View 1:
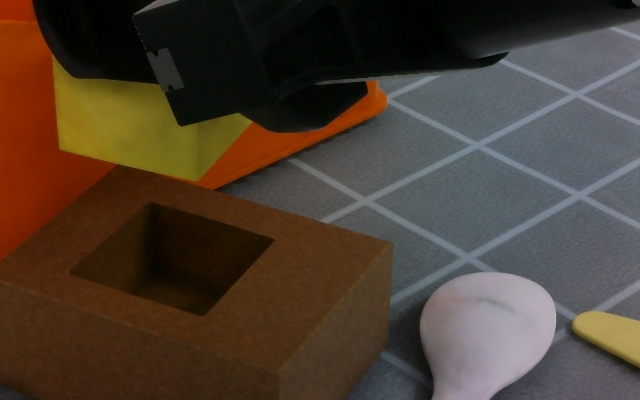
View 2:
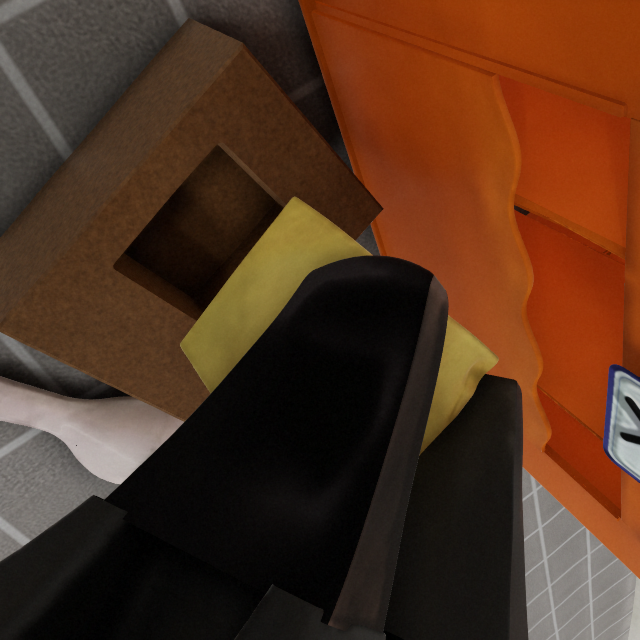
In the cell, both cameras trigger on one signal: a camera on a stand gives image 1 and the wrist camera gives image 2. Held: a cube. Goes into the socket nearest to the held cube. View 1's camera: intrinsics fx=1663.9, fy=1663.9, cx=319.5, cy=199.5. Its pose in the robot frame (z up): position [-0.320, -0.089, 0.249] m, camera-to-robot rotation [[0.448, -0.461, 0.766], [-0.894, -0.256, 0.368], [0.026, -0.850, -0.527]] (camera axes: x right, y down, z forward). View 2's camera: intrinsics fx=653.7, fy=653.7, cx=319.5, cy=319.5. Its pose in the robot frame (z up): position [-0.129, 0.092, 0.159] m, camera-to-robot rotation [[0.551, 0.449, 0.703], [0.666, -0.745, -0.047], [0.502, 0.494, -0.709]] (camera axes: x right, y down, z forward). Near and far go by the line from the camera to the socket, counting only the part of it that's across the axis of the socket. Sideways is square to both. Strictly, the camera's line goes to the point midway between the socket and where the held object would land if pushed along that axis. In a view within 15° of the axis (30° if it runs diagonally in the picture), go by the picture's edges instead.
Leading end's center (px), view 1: (163, 131)
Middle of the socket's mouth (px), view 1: (174, 255)
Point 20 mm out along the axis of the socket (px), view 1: (172, 183)
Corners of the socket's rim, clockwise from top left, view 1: (66, 273), (149, 200), (278, 239), (202, 317)
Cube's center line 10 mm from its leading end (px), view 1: (161, 91)
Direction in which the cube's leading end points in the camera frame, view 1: [-0.01, 0.85, 0.53]
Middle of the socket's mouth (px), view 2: (221, 247)
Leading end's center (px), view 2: (294, 309)
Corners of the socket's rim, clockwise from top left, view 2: (220, 139), (315, 232), (221, 338), (110, 266)
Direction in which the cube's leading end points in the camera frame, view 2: [-0.50, -0.48, 0.72]
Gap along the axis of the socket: 33.1 mm
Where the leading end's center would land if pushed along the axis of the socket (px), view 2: (226, 240)
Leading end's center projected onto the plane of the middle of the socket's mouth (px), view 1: (166, 253)
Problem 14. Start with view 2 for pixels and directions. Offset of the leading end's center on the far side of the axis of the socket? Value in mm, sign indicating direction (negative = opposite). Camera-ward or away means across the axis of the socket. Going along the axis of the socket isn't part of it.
-0.3
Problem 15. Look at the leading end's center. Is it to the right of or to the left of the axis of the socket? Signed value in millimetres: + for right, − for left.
2.1
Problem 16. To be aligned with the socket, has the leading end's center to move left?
Yes
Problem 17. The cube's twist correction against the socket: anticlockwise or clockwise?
The twist correction is clockwise.
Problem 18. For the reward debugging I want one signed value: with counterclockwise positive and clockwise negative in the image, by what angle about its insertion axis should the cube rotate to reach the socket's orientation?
-4°
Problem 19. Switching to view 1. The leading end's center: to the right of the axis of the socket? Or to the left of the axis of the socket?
Left
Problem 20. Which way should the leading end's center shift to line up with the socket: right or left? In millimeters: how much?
1.9 mm right
